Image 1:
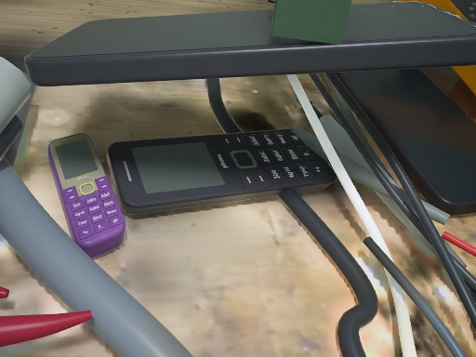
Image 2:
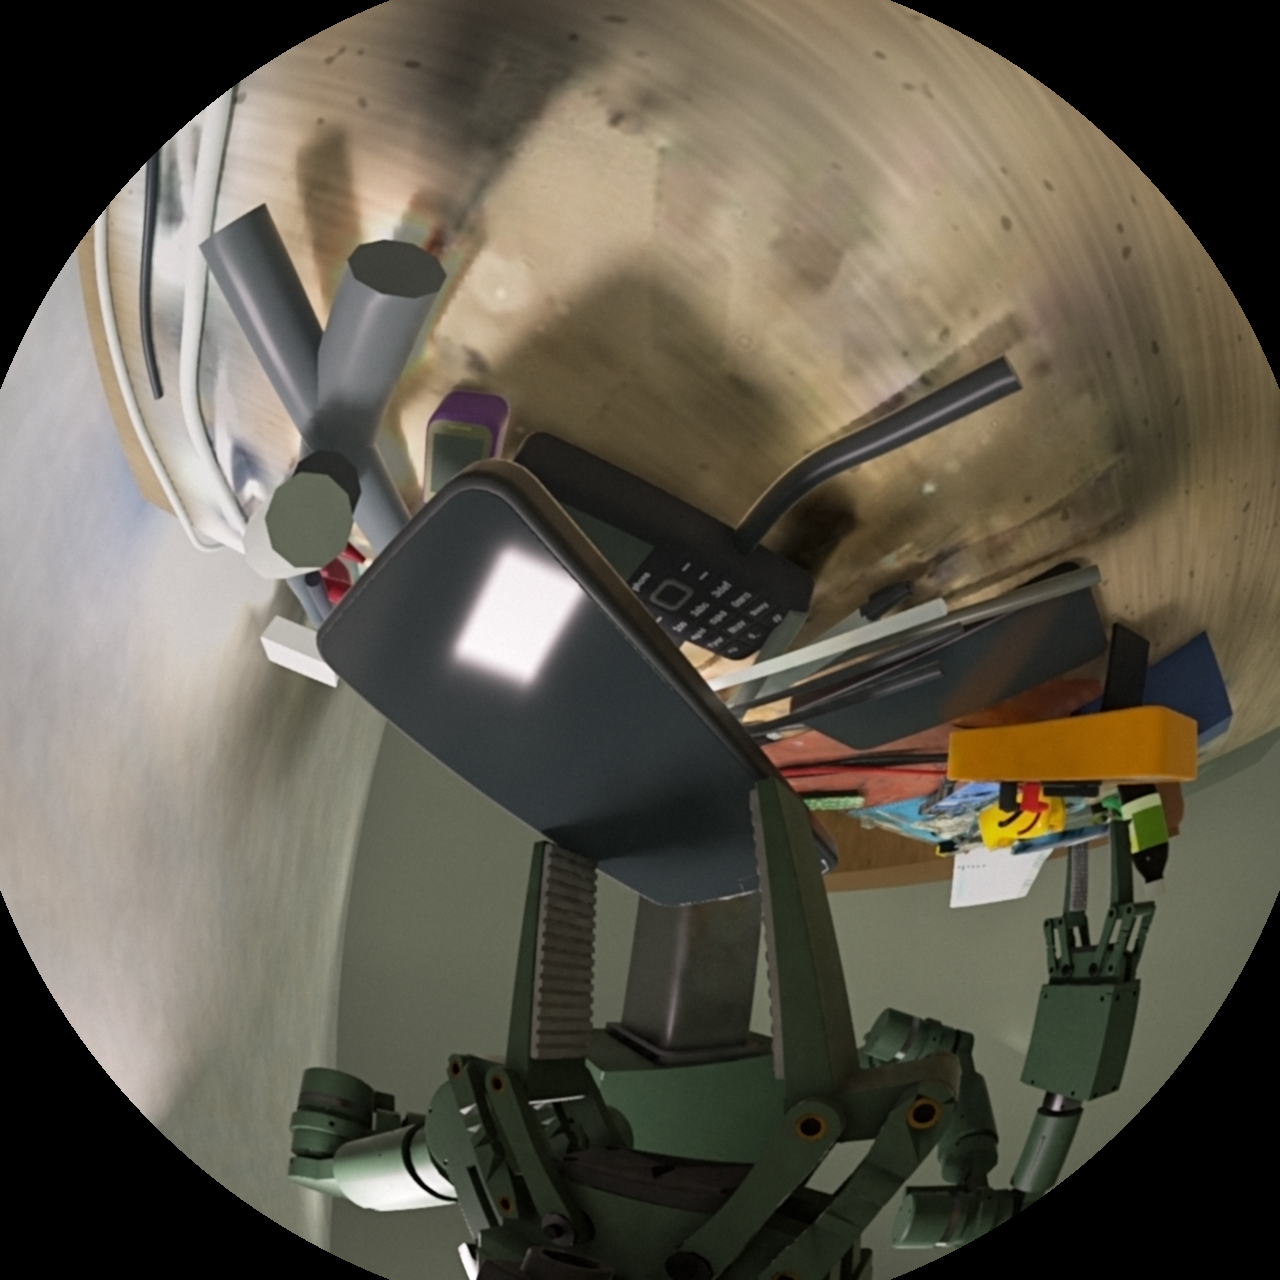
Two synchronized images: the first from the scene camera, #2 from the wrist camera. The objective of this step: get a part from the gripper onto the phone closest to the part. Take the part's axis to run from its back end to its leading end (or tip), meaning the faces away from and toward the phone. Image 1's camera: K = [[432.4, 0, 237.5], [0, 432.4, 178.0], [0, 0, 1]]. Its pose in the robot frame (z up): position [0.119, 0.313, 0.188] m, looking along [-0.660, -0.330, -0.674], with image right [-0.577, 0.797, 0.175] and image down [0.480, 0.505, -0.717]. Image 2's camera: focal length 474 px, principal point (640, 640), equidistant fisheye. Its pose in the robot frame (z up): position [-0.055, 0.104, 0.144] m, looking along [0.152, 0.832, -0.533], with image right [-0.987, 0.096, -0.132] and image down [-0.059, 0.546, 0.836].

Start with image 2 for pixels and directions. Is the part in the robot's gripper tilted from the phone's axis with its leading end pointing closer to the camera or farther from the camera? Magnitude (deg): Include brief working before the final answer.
If it were straight, the part would be seen about 73° from end-on
It's seen about 54° from end-on
Its back end leans 73 - 54 = 19° closer to the camera, so its leading end points farther from the camera
Final answer: farther, 19°
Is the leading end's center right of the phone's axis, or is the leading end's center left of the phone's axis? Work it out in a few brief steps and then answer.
Leading end at (617, 766), phone at (640, 581)
Gap along the axis ≈ 63.6 mm
Pushed straight on, it lands at (646, 588)
Its miss has a component of 6.5 px right
Scale that way ≈ 2.92 px/mm
Offset = 6.5 / 2.92 = 2.2 mm
Final answer: right
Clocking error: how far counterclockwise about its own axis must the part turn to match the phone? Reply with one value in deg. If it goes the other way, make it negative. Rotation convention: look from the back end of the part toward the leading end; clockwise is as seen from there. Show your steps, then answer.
Across its leading end, its midline runs from (526, 796) to (741, 720)
Matched to the phone, that would run from (562, 816) to (700, 687)
So it's rolled about 22° clockwise
Final answer: 22
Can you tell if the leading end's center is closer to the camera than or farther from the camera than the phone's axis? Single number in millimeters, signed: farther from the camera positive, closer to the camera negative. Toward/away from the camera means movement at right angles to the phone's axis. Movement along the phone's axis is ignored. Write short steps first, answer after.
Image 2: leading end at (617, 766), phone at (640, 581)
Image 1: leading end at (252, 50), phone at (221, 160)
Let g be the gap along the axis, d the offset away from image 2's camera, and s the offset to the right in image 2
s ≈ 2.2 mm
In image 2 it looks 51.2 mm out along the axis: 0.77 g + 0.63 d - 0.01 s = 51.2
In image 1 it looks 48.0 mm out along the axis: 0.76 g - 0.43 d + 0.49 s = 48.0
Solving: g = 63.7 mm, d = 3.5 mm
Final answer: 3.5
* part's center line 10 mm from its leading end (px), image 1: (251, 25)
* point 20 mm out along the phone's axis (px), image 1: (227, 129)
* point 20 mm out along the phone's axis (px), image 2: (632, 629)
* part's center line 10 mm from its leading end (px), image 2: (612, 795)
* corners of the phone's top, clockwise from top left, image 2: (514, 466), (802, 611), (725, 660), (478, 555)
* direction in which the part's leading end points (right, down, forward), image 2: [0.11, -0.62, 0.78]
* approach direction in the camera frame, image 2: [0.13, -0.84, 0.53]
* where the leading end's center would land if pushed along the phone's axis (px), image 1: (228, 162)
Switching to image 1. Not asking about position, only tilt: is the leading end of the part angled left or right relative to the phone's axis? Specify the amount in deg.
right, 15°
